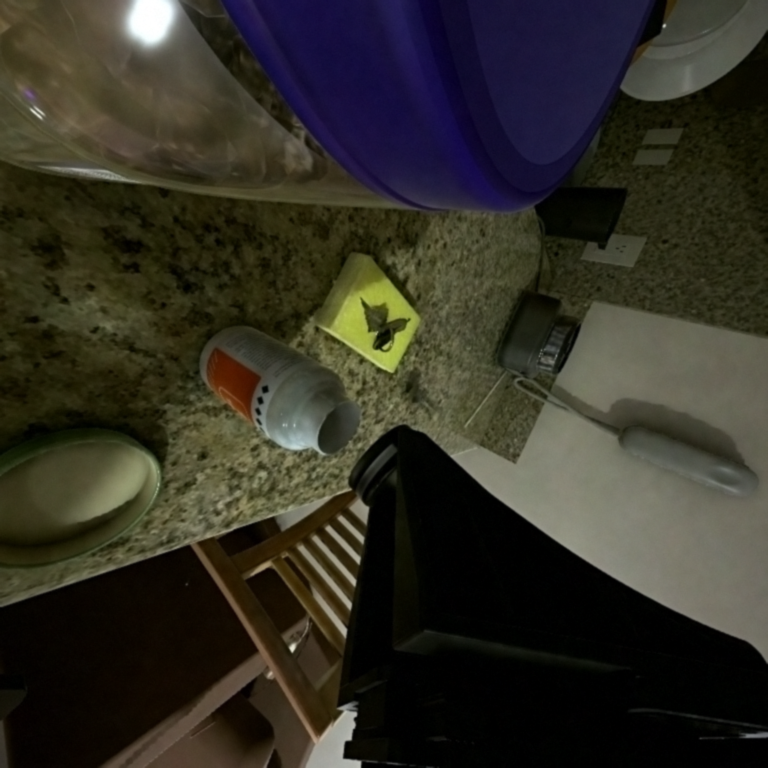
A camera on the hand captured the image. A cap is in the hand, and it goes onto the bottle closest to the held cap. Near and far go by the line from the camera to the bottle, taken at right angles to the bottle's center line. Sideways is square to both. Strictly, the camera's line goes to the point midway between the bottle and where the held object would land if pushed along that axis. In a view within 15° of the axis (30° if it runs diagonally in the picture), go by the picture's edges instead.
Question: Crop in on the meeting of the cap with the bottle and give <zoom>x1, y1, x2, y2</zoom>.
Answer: <zoom>290, 370, 430, 510</zoom>
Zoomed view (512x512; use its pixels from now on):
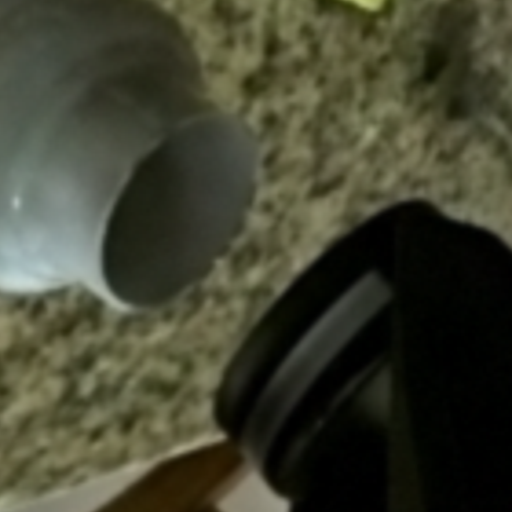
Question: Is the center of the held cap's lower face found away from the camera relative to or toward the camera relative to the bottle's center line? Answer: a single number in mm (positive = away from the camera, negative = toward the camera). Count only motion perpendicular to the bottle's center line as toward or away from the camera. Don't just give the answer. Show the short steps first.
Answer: Leading end at (327, 312), bottle at (182, 212)
Gap along the axis ≈ 24.6 mm
Pushed straight on, it lands at (199, 227)
Its miss has a component of 21.6 px away from the camera
Scale that way ≈ 3.94 px/mm
Offset = 21.6 / 3.94 = 5.5 mm
Answer: 5.5
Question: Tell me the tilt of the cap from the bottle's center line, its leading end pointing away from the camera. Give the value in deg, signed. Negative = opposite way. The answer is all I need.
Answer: -10
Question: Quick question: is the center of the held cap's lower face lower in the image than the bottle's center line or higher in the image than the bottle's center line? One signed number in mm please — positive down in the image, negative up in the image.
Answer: 0.5
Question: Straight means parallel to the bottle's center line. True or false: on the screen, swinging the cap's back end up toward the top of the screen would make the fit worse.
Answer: False
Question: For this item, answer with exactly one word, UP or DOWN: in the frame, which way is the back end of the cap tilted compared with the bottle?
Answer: DOWN
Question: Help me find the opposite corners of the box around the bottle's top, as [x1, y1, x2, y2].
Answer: [93, 110, 260, 313]
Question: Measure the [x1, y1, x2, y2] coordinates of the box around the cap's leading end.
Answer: [209, 195, 433, 426]
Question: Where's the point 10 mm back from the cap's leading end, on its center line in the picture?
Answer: (380, 365)
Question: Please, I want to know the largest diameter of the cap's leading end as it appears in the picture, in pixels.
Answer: 309 px
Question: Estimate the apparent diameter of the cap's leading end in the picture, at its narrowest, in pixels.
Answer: 86 px
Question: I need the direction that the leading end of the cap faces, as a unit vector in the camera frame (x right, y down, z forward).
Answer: [-0.69, -0.60, 0.41]
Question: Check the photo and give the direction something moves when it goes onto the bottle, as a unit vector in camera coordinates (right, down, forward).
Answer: [-0.76, -0.38, 0.53]
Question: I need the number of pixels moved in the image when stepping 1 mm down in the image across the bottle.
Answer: 7.2
